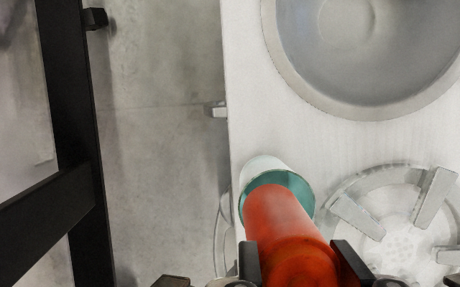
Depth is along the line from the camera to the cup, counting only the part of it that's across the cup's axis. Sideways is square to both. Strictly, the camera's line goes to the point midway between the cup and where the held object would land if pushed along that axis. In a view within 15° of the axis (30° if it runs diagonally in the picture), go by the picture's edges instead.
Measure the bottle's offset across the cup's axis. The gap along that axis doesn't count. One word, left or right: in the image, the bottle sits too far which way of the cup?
left
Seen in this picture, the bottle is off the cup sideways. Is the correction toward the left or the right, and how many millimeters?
Toward the right, 4.5 mm
